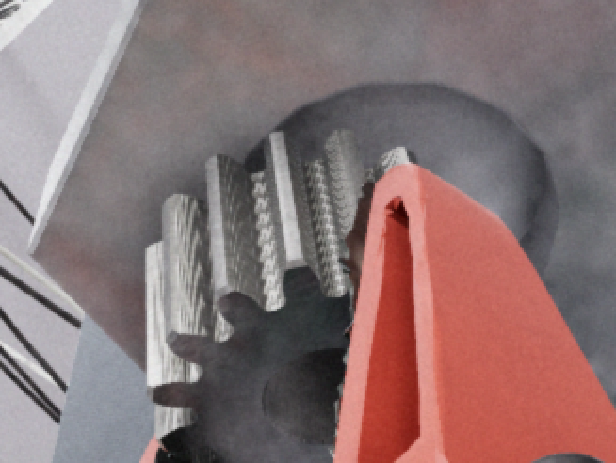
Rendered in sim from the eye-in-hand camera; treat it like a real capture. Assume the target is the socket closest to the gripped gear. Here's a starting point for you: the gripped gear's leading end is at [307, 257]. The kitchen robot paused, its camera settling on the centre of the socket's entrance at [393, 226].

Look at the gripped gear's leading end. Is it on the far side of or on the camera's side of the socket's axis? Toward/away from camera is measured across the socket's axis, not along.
Far side
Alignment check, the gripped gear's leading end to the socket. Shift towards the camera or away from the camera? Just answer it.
Towards
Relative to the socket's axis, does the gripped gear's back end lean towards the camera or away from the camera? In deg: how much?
5° away
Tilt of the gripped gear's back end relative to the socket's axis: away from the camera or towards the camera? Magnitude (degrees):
5° away
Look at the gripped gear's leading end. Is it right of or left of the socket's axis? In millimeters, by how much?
11.7 mm left
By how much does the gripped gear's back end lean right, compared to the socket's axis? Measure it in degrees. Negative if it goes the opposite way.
4
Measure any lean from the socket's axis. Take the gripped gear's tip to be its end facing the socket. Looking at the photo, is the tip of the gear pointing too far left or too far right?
It's pointing too far left.
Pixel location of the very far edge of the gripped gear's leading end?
[317, 372]
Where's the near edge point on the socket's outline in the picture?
[384, 79]
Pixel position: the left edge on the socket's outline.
[227, 238]
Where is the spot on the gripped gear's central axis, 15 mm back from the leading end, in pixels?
[319, 335]
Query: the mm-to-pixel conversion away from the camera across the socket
6.2
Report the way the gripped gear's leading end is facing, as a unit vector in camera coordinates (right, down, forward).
[-0.10, -0.57, 0.81]
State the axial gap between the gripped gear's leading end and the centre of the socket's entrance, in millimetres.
4.1
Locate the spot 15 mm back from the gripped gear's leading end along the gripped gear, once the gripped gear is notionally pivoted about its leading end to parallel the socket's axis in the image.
[309, 328]
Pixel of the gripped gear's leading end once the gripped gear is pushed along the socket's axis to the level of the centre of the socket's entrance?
[306, 239]
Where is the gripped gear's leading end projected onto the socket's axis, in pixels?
[395, 243]
